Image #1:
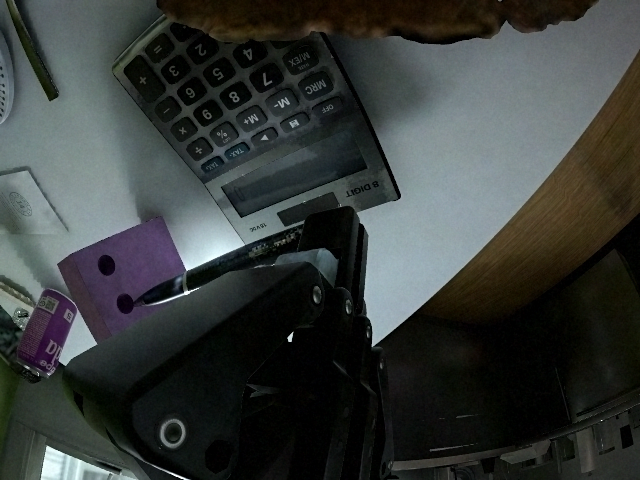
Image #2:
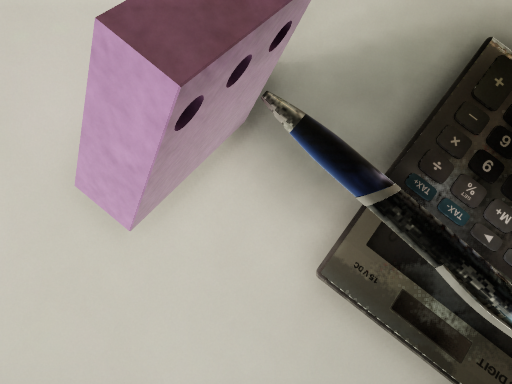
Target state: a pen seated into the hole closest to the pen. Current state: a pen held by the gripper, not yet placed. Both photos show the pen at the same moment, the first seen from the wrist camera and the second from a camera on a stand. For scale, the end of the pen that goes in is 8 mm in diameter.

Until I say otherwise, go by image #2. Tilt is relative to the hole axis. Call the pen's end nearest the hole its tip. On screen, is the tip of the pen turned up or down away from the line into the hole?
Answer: up
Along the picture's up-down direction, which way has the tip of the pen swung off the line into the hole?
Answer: Upward
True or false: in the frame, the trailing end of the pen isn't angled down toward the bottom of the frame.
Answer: False
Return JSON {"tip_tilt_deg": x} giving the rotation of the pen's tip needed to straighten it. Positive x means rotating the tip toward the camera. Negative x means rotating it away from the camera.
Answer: {"tip_tilt_deg": -5.8}
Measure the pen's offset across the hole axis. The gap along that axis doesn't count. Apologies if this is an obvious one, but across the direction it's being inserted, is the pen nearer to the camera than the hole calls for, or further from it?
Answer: nearer
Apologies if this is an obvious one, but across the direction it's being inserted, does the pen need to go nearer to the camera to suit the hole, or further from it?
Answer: further
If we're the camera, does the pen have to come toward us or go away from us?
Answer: away from us
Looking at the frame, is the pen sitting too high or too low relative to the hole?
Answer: Too low
